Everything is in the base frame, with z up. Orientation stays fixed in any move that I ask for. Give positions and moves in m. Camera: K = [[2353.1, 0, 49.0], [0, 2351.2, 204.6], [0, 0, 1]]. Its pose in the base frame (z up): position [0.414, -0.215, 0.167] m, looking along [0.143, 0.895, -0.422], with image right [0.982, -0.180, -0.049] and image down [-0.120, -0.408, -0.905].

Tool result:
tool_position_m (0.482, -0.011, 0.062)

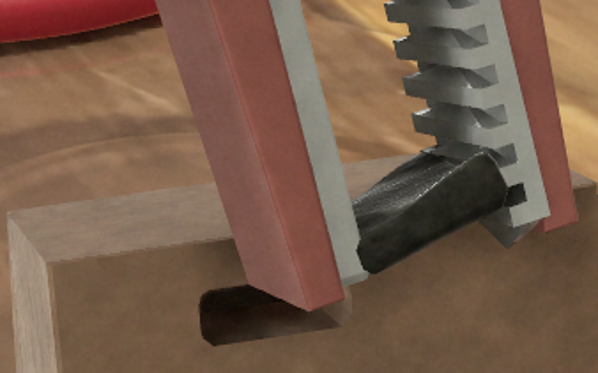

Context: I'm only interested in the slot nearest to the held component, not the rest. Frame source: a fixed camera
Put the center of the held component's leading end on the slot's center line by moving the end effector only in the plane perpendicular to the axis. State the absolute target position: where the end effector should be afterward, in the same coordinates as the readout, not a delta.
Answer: (0.474, -0.014, 0.050)
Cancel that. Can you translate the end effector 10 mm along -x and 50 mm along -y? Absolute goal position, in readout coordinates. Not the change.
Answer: (0.472, -0.061, 0.062)
